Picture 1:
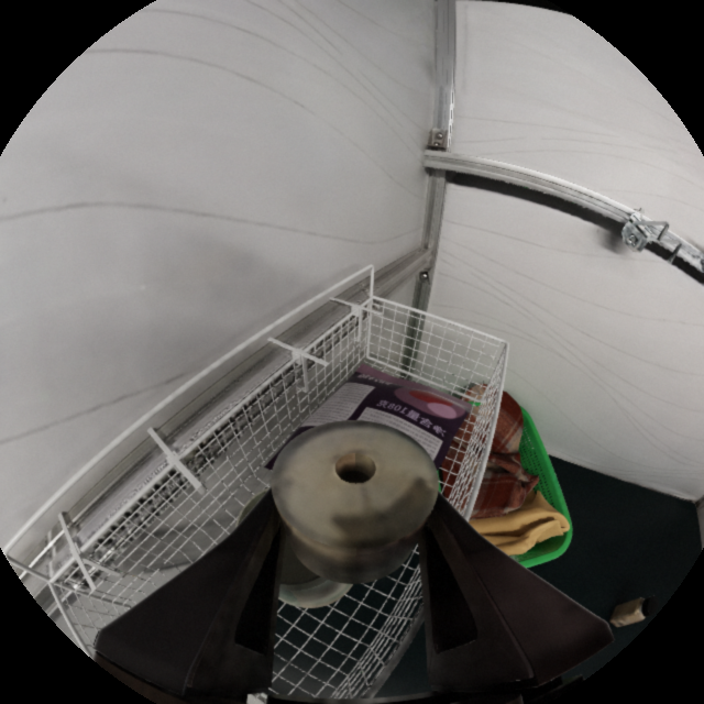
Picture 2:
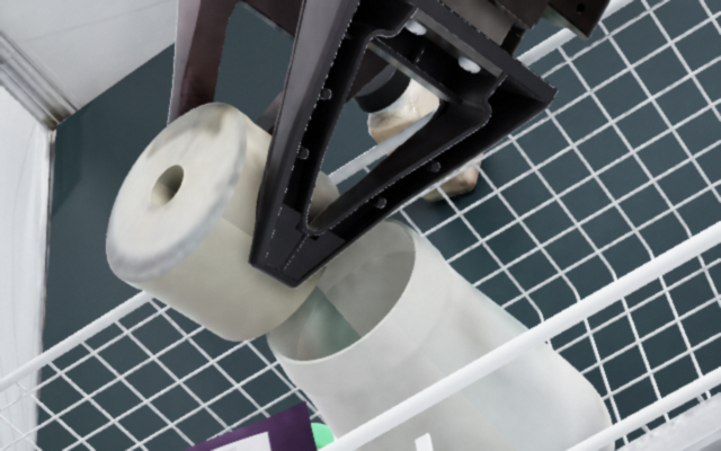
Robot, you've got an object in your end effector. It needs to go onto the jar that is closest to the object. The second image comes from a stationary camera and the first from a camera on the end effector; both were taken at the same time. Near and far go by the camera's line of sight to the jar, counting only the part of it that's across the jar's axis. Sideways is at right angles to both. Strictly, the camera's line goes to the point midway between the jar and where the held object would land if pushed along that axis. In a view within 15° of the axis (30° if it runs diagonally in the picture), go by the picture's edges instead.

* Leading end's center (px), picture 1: [352, 525]
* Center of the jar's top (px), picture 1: [288, 531]
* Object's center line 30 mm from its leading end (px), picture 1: [354, 480]
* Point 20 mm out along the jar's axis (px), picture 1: [278, 516]
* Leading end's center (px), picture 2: [271, 253]
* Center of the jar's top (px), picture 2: [340, 288]
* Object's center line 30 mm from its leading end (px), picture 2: [185, 198]
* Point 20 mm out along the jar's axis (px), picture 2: [293, 238]
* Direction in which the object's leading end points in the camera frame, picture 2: [0.67, 0.47, 0.57]
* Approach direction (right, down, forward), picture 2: [0.55, 0.63, 0.54]
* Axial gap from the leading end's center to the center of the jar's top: 5.9 mm
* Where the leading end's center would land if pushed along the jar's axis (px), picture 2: [284, 267]
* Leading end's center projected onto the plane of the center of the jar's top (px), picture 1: [352, 529]
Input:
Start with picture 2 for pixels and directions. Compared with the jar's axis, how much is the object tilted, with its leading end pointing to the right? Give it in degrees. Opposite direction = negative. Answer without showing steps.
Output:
11
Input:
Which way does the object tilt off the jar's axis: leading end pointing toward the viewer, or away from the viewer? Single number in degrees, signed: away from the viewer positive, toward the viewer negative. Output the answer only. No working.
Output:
2
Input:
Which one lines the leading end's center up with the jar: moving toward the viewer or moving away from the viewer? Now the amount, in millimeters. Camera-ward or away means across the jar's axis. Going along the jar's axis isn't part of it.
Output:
Toward, 24.9 mm
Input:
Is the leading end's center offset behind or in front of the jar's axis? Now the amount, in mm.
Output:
Behind, 24.9 mm
